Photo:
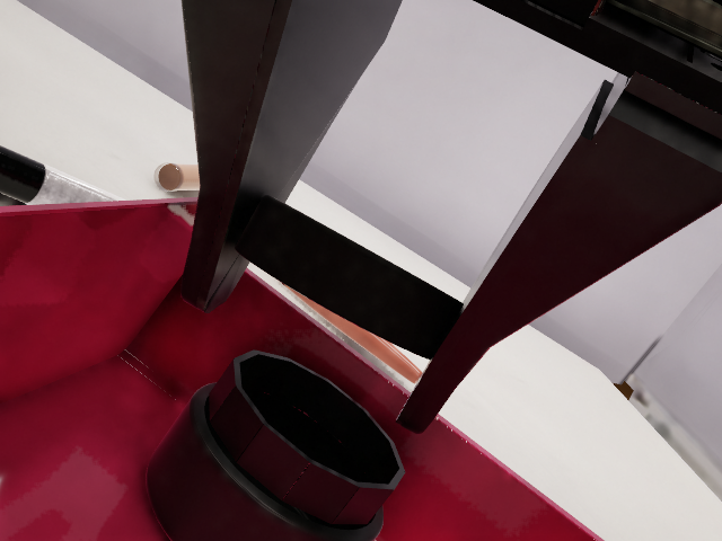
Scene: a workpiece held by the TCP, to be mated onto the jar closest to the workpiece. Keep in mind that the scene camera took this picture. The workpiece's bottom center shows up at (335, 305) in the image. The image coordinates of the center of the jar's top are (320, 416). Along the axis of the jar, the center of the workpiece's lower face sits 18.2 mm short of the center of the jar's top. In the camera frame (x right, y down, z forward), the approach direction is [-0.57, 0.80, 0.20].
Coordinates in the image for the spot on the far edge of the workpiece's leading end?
(344, 302)
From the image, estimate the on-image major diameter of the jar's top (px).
205 px
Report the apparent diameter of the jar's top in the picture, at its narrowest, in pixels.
76 px
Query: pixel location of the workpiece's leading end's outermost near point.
(323, 309)
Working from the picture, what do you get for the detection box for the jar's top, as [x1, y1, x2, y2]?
[233, 351, 403, 489]
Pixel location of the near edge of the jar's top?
(297, 453)
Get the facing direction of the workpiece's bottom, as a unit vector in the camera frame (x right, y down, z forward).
[-0.49, 0.87, 0.02]
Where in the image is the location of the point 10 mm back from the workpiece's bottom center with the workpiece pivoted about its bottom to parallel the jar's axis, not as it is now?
(363, 266)
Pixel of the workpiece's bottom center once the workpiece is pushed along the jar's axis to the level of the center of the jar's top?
(286, 373)
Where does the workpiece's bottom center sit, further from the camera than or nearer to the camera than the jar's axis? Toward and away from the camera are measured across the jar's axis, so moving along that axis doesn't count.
Further
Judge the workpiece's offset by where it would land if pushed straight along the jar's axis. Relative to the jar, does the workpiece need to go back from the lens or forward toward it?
Forward toward the lens, 8 mm.
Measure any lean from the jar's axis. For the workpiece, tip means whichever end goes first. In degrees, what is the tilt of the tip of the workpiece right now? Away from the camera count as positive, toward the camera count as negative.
-11°
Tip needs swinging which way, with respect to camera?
Away from the camera.
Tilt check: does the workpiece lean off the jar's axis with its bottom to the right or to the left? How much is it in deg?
Right, 7 degrees
